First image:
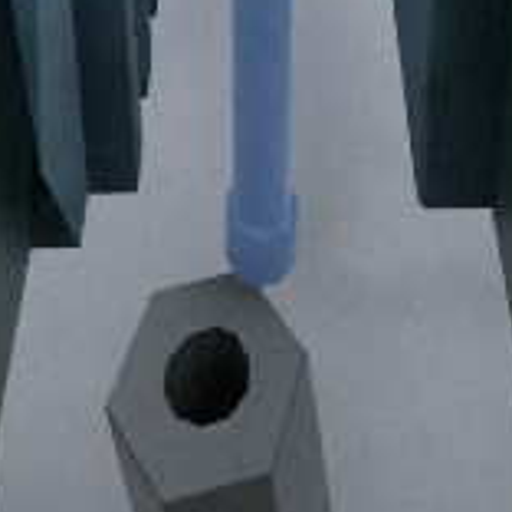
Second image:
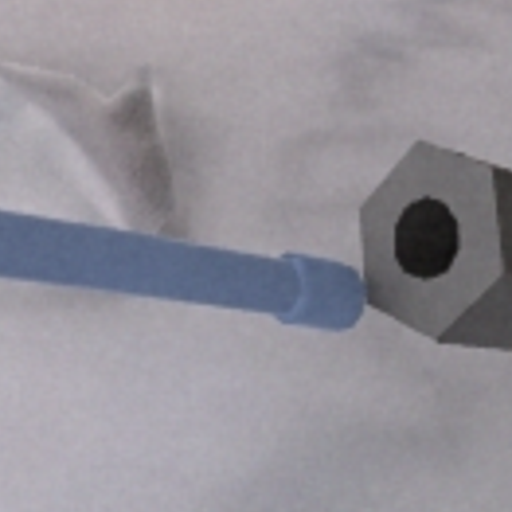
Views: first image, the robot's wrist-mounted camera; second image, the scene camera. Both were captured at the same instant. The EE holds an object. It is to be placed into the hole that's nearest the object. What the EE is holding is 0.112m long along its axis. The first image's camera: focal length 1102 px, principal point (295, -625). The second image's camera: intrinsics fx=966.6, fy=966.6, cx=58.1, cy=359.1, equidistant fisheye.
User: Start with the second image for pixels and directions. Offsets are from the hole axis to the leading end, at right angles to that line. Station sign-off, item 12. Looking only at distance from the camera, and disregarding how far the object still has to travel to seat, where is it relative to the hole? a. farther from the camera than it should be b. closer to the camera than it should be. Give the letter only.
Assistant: a
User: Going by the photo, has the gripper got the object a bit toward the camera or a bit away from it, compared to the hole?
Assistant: A bit away from the camera, 8.4 mm.
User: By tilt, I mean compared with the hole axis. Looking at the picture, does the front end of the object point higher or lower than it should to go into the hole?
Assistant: lower
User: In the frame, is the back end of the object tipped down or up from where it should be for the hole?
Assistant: up
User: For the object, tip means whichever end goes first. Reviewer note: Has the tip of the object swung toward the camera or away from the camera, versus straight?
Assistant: The tip has swung 5° toward the camera.
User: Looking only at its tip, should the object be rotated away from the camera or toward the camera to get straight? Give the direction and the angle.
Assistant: Away from the camera, 5°
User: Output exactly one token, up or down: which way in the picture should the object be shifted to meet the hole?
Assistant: up
